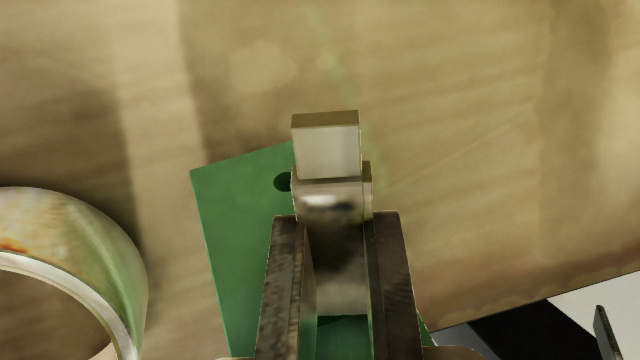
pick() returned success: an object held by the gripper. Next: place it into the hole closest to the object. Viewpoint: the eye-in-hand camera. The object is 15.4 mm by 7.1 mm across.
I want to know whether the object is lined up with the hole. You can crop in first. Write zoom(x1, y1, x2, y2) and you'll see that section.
zoom(240, 120, 480, 360)
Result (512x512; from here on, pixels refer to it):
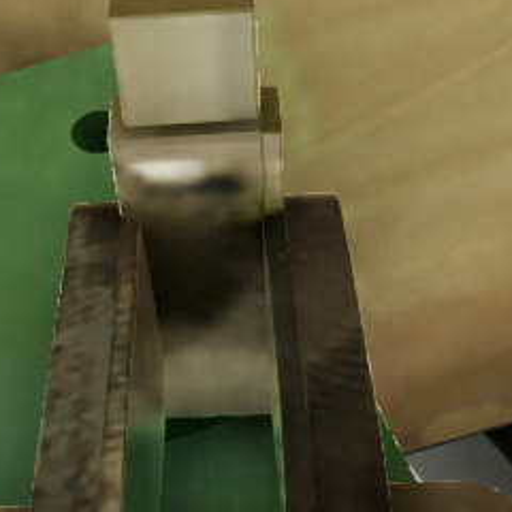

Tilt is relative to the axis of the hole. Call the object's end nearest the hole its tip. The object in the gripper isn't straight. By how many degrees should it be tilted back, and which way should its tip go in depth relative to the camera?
7°, tip away from the camera

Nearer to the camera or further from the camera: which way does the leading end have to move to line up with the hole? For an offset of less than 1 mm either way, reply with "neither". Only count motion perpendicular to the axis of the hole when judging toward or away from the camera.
neither

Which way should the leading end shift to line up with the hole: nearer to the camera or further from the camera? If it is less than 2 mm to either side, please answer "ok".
ok

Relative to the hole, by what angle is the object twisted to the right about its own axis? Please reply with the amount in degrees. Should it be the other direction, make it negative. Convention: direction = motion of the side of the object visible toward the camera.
-19

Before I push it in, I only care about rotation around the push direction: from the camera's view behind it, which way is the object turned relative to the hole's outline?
Clockwise

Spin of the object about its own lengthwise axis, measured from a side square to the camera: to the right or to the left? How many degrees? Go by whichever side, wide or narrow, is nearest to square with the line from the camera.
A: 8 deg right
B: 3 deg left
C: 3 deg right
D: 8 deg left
B
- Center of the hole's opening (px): [206, 394]
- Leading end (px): [221, 395]
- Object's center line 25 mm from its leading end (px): [207, 251]
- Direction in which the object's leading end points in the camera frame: [0.09, 0.75, 0.66]

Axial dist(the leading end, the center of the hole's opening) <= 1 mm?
Yes
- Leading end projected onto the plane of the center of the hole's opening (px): [221, 396]
